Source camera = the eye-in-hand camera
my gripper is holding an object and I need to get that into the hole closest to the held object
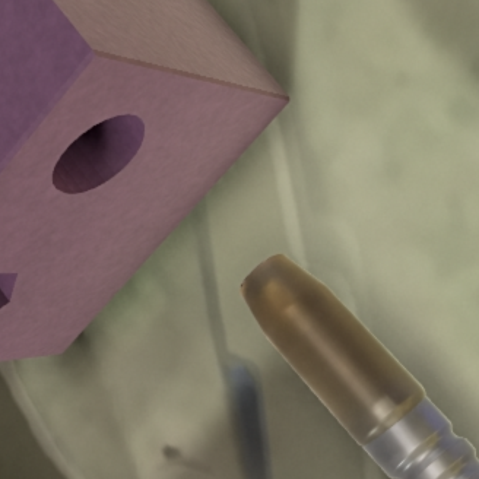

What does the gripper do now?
Tilt the object's back end 4° to the left, pivoting on its leading end. Move the object 5.6 mm to the left and 2.6 mm further from the camera. Then push it straight in.

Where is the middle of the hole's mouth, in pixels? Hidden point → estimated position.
(100, 155)

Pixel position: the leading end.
(259, 271)

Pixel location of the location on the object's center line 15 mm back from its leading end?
(360, 382)

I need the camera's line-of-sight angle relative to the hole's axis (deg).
62

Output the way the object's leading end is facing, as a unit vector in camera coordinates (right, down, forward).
[-0.65, -0.71, 0.27]

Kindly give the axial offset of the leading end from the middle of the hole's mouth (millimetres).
22.3

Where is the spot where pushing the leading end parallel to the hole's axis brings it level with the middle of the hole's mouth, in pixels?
(134, 114)
